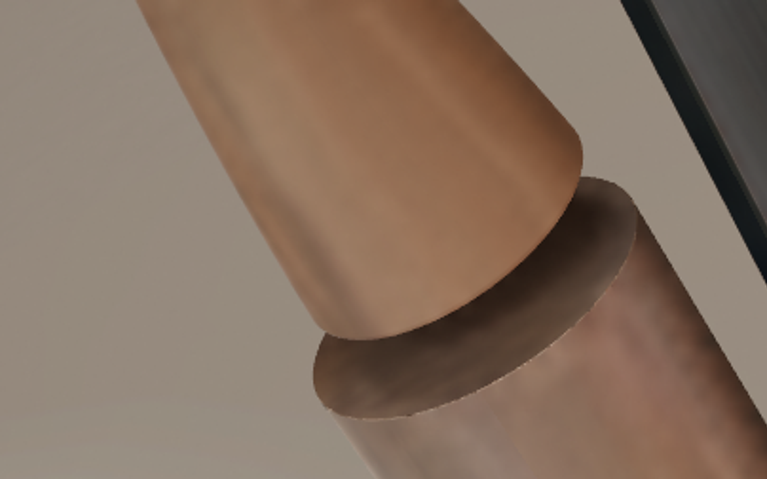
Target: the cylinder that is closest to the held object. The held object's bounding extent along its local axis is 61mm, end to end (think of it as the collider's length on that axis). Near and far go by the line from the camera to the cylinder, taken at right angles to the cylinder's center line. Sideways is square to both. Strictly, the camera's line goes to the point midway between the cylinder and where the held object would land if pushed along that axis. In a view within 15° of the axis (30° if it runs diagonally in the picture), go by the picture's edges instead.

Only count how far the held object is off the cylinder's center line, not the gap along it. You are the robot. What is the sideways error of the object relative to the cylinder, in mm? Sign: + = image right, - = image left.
+1.1 mm
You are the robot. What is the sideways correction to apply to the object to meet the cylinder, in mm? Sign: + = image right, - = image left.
-1.1 mm
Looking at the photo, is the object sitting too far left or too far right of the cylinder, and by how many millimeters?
Too far right, 1.1 mm
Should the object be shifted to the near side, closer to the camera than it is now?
No
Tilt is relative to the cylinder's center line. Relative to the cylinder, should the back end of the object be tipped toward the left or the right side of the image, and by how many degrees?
Toward the right side, 3 degrees
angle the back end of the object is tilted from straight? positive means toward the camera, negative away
+2°
